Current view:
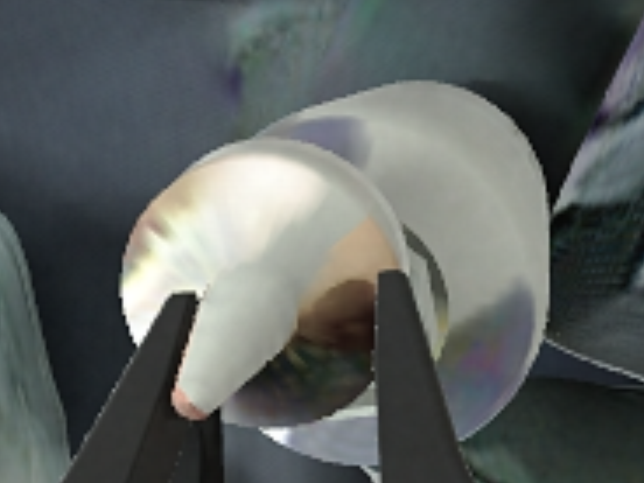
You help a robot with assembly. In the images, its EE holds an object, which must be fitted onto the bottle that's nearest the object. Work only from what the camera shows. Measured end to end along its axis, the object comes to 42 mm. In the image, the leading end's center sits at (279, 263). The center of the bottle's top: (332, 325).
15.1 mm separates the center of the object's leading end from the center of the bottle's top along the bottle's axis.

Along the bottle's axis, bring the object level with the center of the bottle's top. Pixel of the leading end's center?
(301, 244)

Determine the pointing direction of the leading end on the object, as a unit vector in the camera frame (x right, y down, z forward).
[0.17, -0.21, 0.96]

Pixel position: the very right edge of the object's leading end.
(410, 268)

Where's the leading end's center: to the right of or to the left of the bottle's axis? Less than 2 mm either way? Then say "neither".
Left

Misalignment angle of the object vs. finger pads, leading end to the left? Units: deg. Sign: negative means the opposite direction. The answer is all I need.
-4.8

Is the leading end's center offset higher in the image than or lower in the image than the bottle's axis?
Higher

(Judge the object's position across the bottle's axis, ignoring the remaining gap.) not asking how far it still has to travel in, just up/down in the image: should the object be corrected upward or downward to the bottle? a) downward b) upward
a

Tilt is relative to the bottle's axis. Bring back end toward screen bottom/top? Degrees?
Toward screen top, 8.9°

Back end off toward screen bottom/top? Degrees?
Toward screen bottom, 8.9°

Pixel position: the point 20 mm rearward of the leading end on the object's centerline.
(243, 320)

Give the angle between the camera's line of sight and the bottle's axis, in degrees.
17.9

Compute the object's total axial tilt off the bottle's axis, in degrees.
8.9
